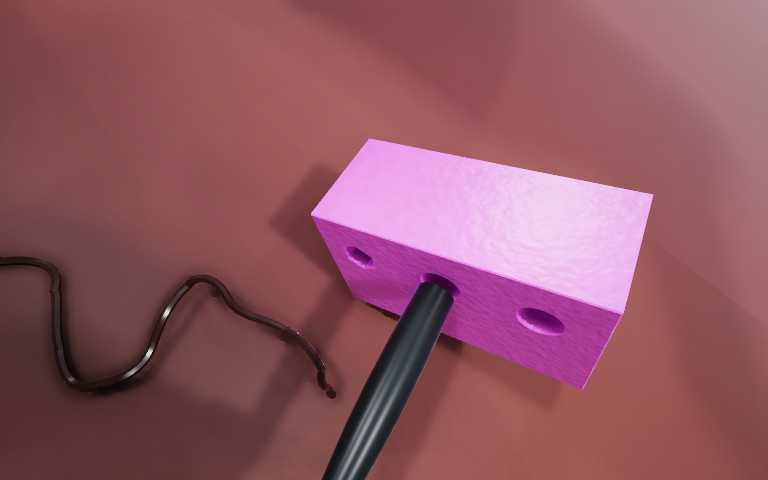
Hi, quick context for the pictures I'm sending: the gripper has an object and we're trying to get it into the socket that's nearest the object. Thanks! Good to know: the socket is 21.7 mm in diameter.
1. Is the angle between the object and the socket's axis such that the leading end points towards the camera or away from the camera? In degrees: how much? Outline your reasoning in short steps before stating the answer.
If it were straight, the object would be seen about 65° from end-on
It's seen about 66° from end-on
Its rear end leans 66 - 65 = 1° away from the camera, so its leading end points towards the camera
=> towards, 1°
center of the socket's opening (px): (440, 286)
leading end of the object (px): (436, 292)
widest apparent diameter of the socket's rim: 44 px
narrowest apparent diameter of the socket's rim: 19 px
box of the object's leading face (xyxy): [418, 281, 454, 304]
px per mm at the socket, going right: 2.0
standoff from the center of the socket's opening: 3.1 mm
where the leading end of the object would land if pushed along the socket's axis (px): (439, 287)
